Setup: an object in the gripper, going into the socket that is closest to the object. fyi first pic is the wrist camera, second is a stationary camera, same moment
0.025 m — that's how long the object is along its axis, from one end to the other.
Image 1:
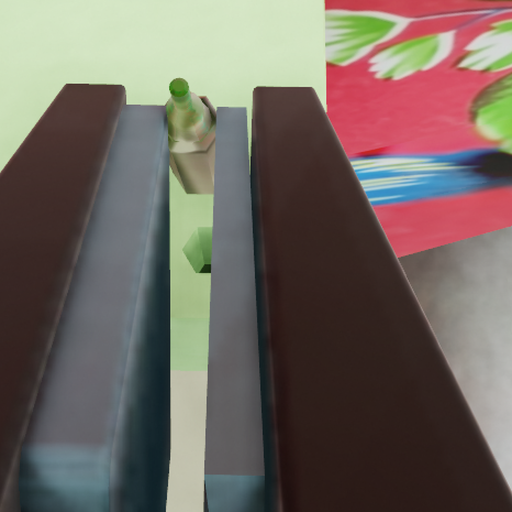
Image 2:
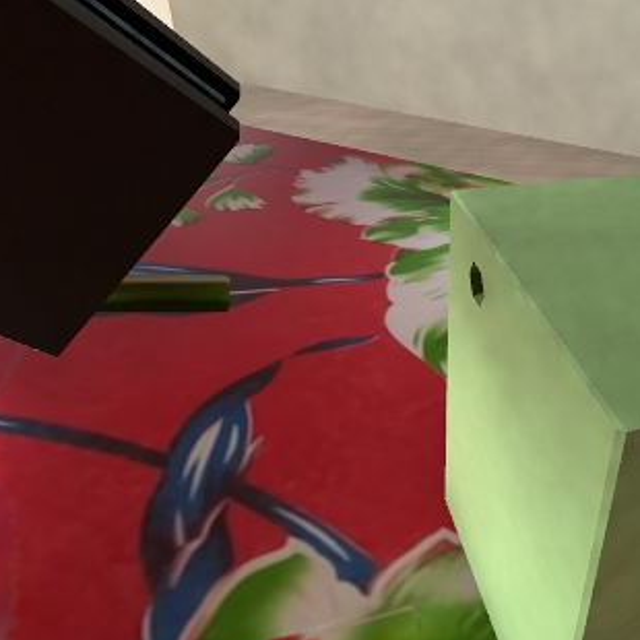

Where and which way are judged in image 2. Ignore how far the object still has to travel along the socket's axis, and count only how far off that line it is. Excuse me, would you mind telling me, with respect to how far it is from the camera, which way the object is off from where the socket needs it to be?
Too near the camera
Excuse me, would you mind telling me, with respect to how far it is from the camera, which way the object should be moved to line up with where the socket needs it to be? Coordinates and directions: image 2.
Farther from the camera
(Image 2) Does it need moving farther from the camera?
Yes.
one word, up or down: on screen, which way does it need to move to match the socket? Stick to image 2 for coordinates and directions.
down
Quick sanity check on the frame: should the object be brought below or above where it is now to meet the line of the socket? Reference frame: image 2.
Below
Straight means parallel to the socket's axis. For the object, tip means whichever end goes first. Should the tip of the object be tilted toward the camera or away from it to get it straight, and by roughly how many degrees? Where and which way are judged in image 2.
Toward the camera, 4°
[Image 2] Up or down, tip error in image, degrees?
Down 8°
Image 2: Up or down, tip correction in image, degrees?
Up 8°
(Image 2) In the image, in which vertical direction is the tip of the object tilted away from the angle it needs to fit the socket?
Down
